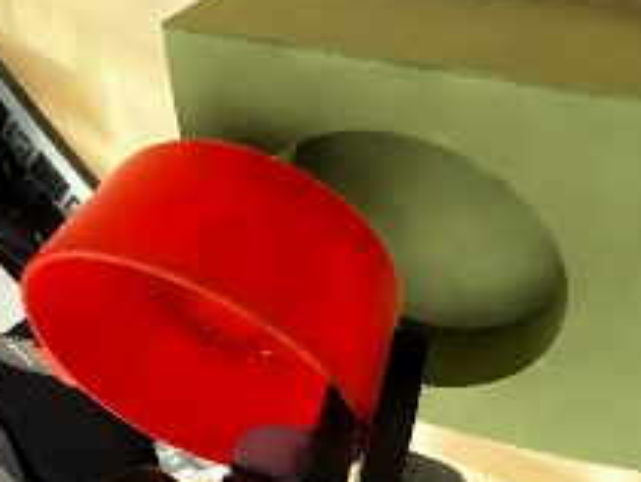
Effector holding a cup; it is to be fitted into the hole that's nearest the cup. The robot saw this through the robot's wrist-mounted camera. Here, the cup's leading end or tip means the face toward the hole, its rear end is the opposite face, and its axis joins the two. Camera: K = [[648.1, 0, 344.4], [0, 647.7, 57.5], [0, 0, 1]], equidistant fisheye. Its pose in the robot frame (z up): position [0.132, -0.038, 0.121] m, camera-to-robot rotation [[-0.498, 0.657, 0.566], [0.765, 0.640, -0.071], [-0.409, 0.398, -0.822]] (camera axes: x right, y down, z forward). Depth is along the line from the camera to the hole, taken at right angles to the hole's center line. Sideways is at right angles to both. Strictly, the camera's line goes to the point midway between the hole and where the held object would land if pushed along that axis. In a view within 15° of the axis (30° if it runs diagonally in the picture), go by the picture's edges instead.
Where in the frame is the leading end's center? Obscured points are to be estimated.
(248, 261)
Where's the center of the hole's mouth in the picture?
(397, 278)
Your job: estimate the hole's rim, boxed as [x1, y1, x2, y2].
[249, 130, 567, 386]
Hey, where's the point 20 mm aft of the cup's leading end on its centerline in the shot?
(211, 329)
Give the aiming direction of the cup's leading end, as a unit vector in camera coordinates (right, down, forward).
[0.27, -0.49, 0.83]
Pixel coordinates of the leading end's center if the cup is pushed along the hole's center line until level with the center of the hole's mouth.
(266, 239)
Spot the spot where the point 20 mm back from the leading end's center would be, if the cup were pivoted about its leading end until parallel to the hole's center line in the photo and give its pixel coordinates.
(198, 320)
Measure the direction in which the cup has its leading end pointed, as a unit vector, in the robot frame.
[0.01, -0.16, -0.99]
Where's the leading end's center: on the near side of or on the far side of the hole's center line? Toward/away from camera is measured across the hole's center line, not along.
far side
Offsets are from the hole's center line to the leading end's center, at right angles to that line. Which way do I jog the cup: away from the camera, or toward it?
toward
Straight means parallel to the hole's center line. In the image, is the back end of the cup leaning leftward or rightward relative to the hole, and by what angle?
Rightward, 9°
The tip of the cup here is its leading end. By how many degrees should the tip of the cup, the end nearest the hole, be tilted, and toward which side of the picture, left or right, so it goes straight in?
9° to the right
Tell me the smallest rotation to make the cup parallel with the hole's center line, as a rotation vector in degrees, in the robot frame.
[9, 1, 0]
